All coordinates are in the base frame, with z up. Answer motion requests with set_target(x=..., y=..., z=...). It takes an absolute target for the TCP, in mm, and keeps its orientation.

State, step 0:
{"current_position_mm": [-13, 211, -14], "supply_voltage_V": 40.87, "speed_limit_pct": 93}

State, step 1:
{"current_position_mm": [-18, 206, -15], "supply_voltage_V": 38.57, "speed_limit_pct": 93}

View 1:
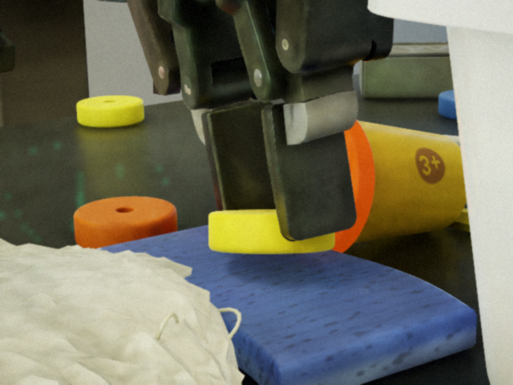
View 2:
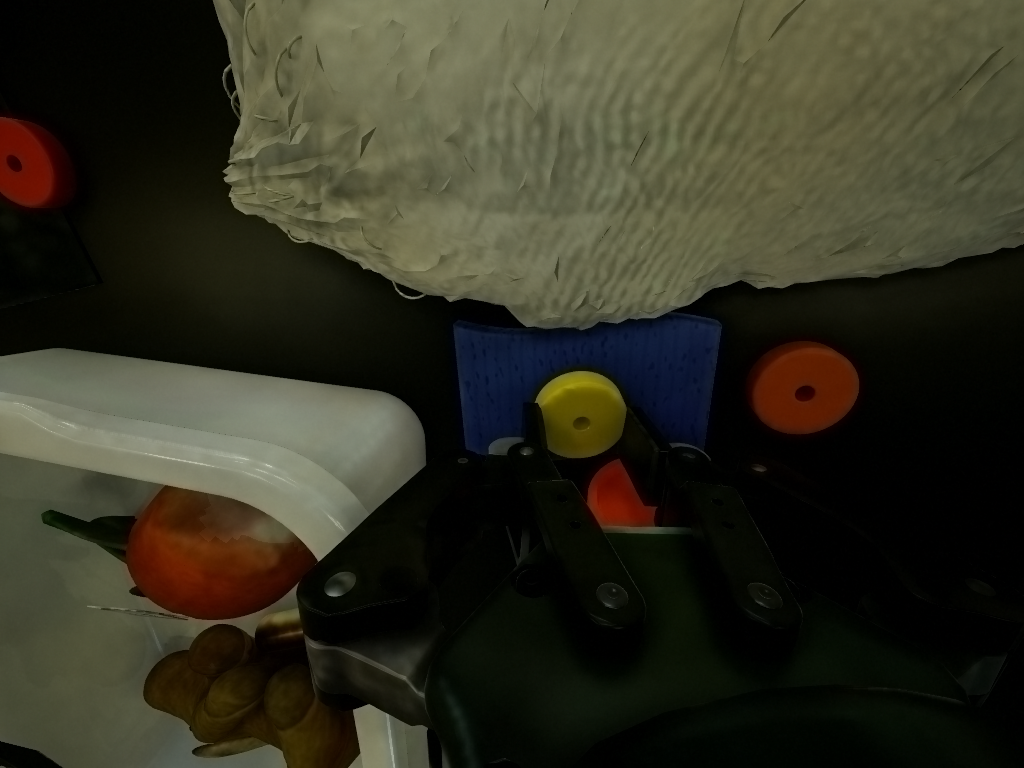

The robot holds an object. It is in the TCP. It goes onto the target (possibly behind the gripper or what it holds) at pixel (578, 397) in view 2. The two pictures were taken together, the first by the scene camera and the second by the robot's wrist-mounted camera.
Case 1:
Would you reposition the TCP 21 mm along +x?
set_target(x=3, y=206, z=-15)

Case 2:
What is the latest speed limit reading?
93%
